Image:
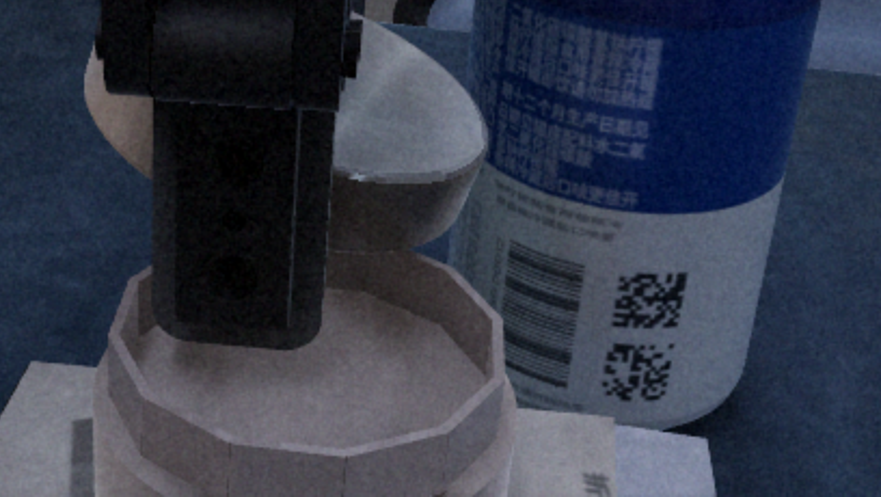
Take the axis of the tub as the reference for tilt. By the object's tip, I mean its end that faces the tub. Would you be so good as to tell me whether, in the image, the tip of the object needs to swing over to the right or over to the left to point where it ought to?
It needs to swing 16.6° over to the right.

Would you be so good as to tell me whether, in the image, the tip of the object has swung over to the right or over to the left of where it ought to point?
It has swung 16.6° over to the left.

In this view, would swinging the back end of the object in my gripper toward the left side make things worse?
No

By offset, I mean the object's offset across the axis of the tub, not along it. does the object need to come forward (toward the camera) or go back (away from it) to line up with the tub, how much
forward, 33.1 mm

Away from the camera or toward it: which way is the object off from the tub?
away

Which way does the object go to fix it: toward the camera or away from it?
Toward the camera, 33.1 mm.

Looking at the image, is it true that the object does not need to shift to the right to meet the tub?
No

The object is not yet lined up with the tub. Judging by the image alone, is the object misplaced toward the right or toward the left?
Toward the left
